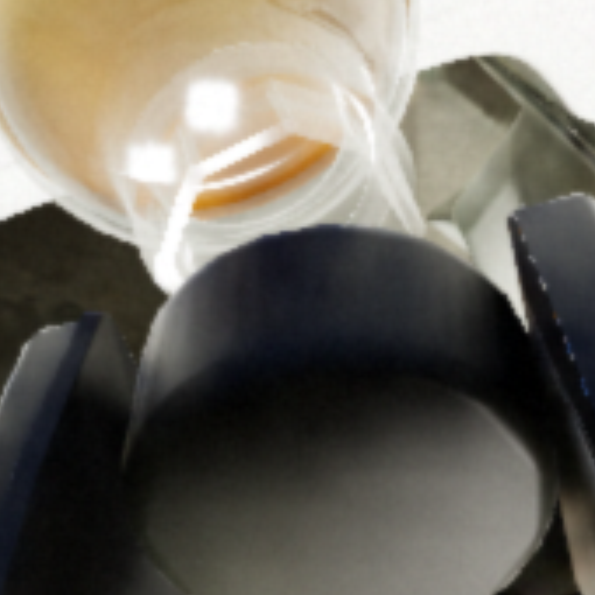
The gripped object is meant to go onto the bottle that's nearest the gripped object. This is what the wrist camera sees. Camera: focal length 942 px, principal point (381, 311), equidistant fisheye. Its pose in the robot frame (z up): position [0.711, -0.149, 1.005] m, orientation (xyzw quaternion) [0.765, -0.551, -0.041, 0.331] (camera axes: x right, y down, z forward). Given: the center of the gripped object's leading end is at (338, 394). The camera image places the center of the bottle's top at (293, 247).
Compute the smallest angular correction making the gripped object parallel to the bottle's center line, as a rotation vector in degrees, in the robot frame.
[14, 6, 0]
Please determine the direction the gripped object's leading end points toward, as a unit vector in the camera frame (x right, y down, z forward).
[-0.04, -0.58, 0.81]
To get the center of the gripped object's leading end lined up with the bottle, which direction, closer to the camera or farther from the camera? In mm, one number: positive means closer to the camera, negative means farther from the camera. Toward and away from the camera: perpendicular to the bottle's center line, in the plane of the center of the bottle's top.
2.5
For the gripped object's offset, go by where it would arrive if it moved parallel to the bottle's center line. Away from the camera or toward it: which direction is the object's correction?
Toward the camera.
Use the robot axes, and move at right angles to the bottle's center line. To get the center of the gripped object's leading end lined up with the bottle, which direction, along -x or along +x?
+x
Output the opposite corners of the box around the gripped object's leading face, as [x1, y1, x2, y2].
[141, 221, 534, 525]
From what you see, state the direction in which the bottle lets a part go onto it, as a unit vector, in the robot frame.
[0.00, 0.00, -1.00]
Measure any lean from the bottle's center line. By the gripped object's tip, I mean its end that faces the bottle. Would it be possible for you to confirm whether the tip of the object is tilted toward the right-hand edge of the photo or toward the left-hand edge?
It is tilted toward the right-hand edge.
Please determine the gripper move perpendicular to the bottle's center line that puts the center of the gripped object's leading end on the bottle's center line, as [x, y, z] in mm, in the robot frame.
[2.9, 0.5, 0.0]
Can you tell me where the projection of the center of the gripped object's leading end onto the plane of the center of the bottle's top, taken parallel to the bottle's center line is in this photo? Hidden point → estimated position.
(287, 275)
